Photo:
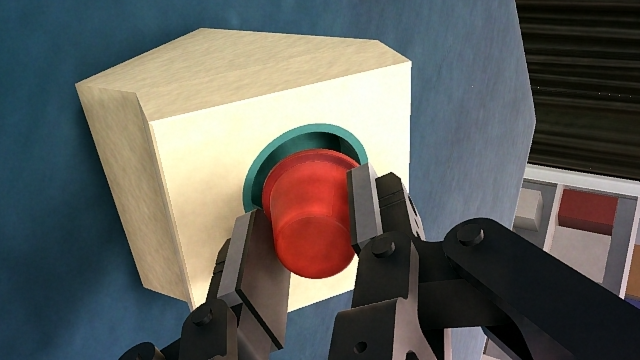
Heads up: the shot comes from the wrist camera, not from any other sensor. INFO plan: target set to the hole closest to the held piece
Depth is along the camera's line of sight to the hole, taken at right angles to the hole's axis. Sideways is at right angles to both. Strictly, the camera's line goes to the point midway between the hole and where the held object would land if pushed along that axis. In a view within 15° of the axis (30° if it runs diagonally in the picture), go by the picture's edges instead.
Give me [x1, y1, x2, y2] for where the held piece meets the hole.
[210, 100, 410, 300]
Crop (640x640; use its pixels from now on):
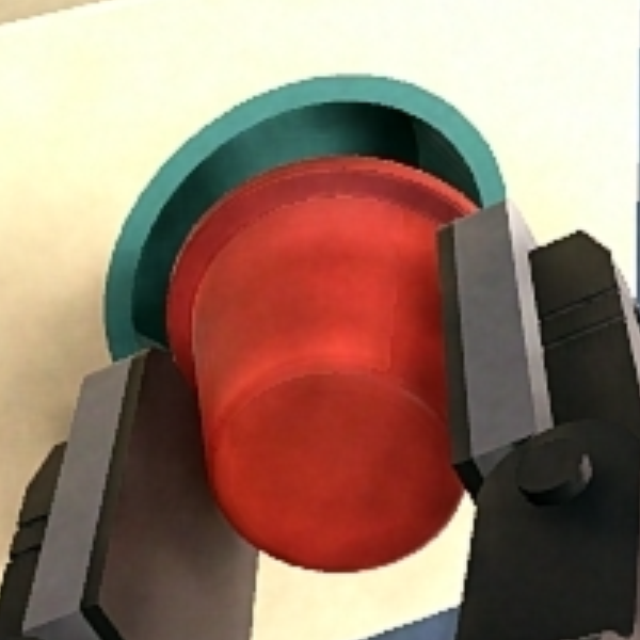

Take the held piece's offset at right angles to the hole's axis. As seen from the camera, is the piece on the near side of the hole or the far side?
near

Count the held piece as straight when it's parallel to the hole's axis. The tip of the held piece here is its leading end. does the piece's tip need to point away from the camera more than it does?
no

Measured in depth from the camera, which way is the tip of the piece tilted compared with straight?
Away from the camera

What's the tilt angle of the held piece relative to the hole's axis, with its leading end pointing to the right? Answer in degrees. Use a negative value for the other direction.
20

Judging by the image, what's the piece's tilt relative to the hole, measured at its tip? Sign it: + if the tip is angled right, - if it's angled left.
20°
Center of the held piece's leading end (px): (345, 312)
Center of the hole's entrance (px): (314, 275)
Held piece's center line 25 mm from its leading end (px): (337, 468)
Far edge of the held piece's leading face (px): (428, 440)
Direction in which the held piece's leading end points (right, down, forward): [0.02, -0.50, 0.87]
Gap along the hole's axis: 8.2 mm
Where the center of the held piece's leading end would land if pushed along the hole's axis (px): (312, 270)
